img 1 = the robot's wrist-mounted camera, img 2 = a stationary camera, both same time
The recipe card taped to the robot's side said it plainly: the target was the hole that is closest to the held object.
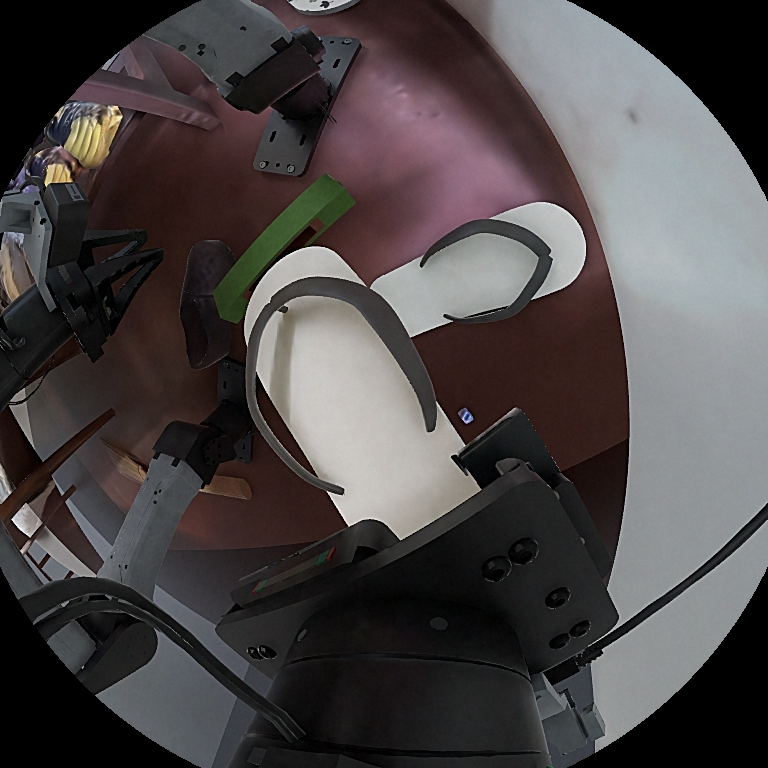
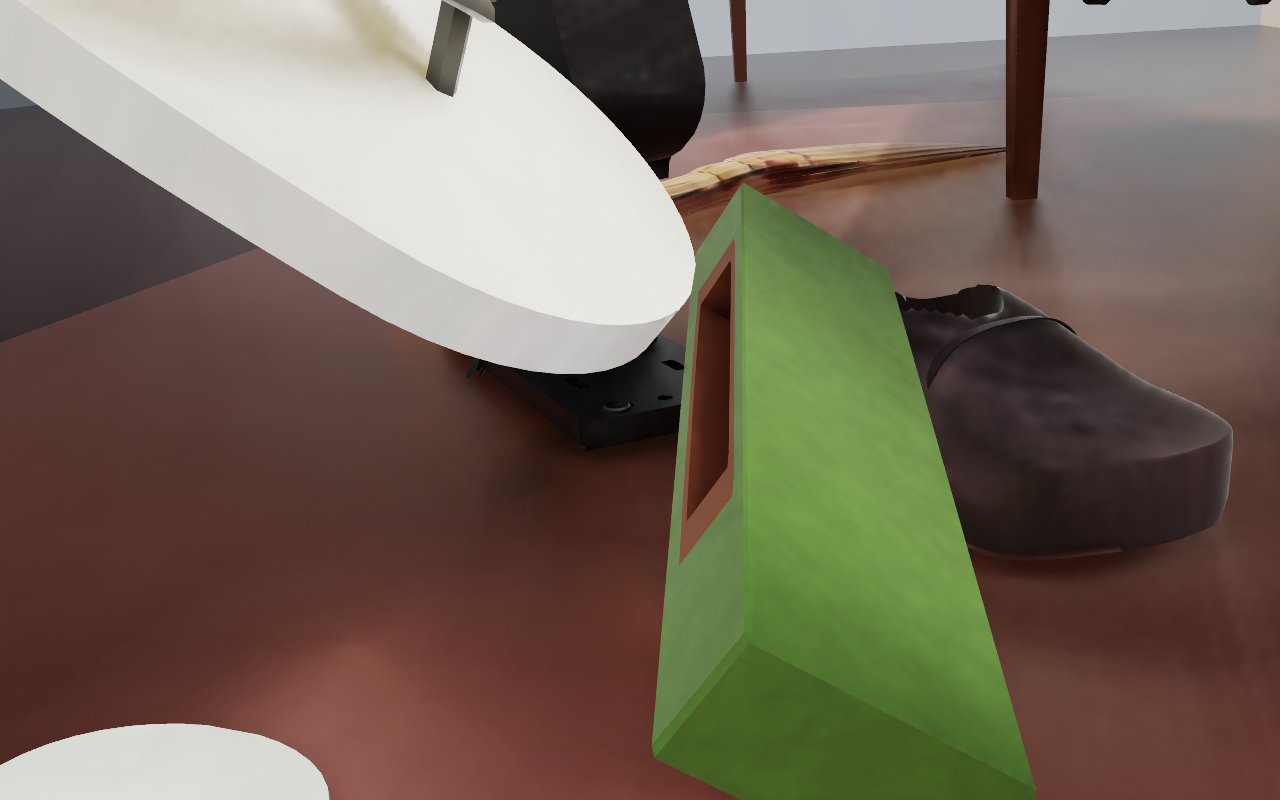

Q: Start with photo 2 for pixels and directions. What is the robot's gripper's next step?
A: Tilt the held object's back end 3° toward the bottom of the picture and 3° to the far side, pivoting on its leading end. Roll it 4° counterclockwise, as seen from its back end. Move the held object 0.86 cm toward the bottom of the picture and 0.48 cm to the near side. Then slide it straight in.
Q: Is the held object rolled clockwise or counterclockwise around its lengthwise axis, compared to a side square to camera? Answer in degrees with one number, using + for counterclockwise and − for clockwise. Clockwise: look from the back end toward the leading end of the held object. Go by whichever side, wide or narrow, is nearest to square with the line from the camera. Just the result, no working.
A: -25
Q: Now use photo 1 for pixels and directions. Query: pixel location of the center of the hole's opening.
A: [281, 260]
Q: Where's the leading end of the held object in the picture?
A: [275, 271]
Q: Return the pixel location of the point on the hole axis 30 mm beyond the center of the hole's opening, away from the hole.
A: [292, 279]
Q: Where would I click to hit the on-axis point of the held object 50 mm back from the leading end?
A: [293, 304]
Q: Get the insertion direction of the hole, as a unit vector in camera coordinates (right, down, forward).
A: [-0.53, -0.78, 0.32]
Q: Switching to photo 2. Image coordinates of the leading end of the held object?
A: [676, 297]
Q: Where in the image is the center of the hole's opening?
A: [711, 371]
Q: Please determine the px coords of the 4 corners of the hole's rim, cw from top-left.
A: [731, 258], [728, 465], [685, 524], [699, 305]
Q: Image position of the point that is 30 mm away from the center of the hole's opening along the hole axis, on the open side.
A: [566, 290]
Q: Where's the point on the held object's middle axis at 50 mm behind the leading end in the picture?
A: [440, 144]
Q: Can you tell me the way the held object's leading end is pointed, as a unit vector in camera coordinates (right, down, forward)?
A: [0.82, 0.51, 0.24]
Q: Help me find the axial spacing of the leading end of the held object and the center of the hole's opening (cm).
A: 1.14 cm
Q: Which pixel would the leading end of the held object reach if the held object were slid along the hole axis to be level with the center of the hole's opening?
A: [729, 327]
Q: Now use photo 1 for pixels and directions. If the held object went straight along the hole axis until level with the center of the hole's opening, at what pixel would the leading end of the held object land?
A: [271, 264]
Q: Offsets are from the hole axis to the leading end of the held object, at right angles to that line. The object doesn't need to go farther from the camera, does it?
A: Yes, it does.
